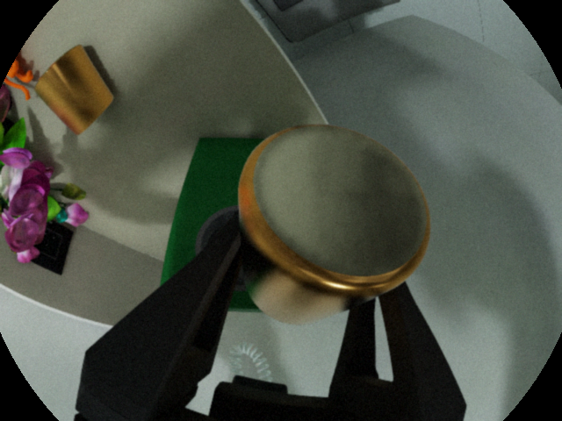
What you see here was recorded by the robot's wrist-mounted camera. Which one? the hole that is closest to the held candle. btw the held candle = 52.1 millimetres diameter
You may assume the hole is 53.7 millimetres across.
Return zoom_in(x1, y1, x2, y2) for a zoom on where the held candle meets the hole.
zoom_in(90, 121, 390, 421)
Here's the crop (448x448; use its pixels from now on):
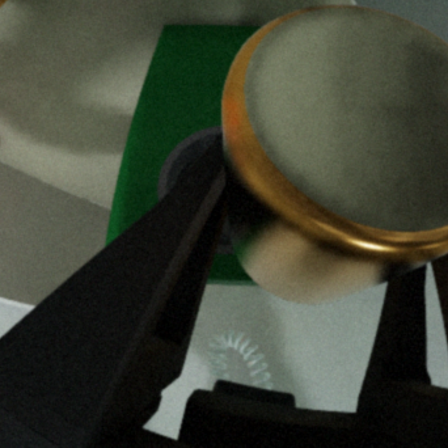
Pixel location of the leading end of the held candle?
x=312, y=221
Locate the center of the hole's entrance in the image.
x=226, y=183
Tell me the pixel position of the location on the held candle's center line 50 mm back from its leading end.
x=362, y=138
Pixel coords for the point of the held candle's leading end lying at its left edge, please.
x=230, y=210
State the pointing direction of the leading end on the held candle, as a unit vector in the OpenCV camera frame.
[-0.10, 0.54, 0.84]
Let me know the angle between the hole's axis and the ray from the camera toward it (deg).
24 degrees
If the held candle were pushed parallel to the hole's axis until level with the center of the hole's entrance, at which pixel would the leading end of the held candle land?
x=297, y=244
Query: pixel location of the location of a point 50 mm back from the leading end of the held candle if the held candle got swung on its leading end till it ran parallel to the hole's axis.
x=365, y=135
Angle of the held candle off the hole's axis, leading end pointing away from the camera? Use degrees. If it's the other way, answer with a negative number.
+1
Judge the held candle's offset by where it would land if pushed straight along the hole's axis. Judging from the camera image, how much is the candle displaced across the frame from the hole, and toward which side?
33 mm toward the right
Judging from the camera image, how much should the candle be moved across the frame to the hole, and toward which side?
33 mm toward the left
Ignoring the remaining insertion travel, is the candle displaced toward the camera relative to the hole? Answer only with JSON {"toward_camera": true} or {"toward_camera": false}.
{"toward_camera": true}
